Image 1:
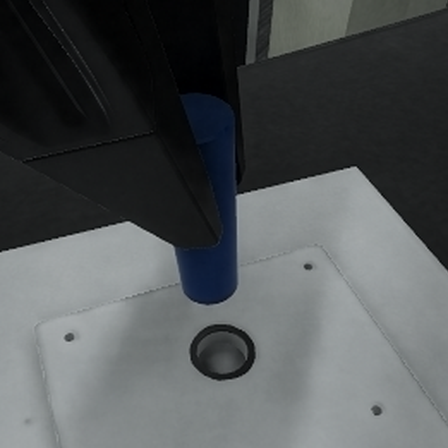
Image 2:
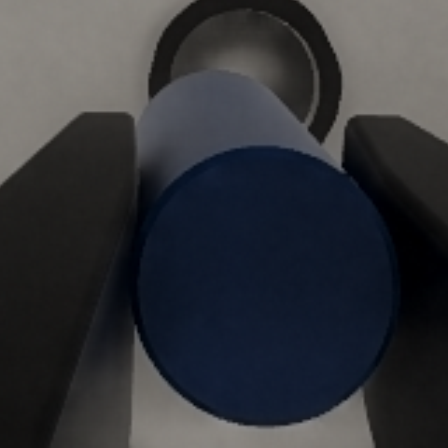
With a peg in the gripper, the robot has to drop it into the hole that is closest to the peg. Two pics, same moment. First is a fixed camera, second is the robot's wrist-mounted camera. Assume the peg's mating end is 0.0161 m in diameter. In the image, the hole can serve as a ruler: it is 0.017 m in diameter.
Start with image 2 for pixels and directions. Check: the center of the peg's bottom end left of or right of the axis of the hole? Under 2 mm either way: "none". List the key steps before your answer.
Leading end at (215, 156), hole at (244, 85)
Gap along the axis ≈ 28.4 mm
Pushed straight in, it lands at (211, 133)
Its miss has a component of 33.8 px left
Scale that way ≈ 8.83 px/mm
Offset = 33.8 / 8.83 = 3.8 mm
Answer: Left

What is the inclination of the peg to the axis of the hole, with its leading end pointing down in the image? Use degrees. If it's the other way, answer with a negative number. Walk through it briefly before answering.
Leading end at (215, 156)
30 mm back along its center line: (241, 221)
If it were straight, that would be at (223, 194)
The difference has a component of 26.7 px down in the image
At about 14.27 px/mm, that's 26.7 / 14.27 = 1.9 mm
Its rear end leans asin(1.9 / 30) = 4° that way, so its leading end points up in the image
Answer: -4

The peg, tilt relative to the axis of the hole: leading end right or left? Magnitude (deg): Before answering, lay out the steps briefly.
Leading end at (215, 156)
30 mm back along its center line: (241, 221)
If it were straight, that would be at (223, 194)
The difference has a component of 18.0 px right
At about 13.78 px/mm, that's 18.0 / 13.78 = 1.3 mm
Its rear end leans asin(1.3 / 30) = 2° that way, so its leading end points left
Answer: 2° left

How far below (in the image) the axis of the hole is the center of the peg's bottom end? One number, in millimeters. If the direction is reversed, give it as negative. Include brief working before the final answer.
Leading end at (215, 156), hole at (244, 85)
Gap along the axis ≈ 28.4 mm
Pushed straight in, it lands at (211, 133)
Its miss has a component of 47.9 px down in the image
Scale that way ≈ 9.04 px/mm
Offset = 47.9 / 9.04 = 5.3 mm
Answer: +5.3
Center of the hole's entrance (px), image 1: (222, 351)
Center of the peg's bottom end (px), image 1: (209, 283)
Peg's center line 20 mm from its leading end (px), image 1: (203, 232)
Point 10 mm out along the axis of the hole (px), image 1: (223, 334)
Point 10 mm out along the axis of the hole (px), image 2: (248, 89)
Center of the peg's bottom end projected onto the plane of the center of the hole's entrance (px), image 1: (210, 338)

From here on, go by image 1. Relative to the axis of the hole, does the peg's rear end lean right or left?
Left

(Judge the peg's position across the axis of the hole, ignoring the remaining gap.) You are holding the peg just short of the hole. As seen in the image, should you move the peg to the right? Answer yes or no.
Yes

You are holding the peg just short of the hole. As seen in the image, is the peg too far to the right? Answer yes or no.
No
